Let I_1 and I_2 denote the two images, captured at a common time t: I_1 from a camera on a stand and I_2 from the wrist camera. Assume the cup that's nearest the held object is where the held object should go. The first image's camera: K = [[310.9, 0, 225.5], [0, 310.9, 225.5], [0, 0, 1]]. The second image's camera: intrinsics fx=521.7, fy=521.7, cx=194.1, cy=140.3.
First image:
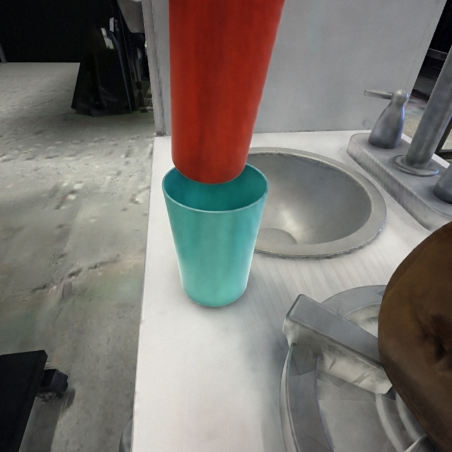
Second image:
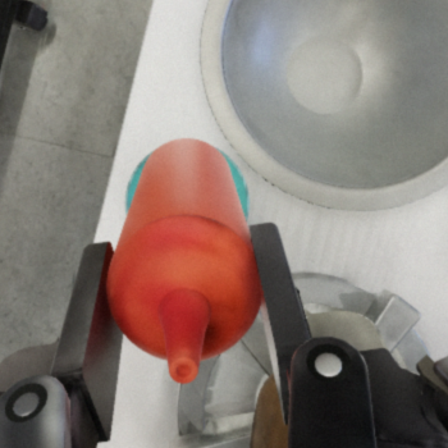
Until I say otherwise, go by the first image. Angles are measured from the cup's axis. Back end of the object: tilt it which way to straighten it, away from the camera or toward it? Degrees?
Away from the camera, 15°
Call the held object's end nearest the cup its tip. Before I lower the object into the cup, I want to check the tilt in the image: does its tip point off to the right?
No
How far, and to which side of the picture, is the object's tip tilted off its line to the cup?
5° to the left
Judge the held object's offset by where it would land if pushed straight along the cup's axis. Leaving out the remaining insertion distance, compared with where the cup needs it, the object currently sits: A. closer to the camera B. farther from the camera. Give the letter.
B
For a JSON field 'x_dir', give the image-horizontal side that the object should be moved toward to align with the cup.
right
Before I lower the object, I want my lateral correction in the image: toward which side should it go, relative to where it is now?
The right.
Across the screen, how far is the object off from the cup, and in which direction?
3.2 mm to the left
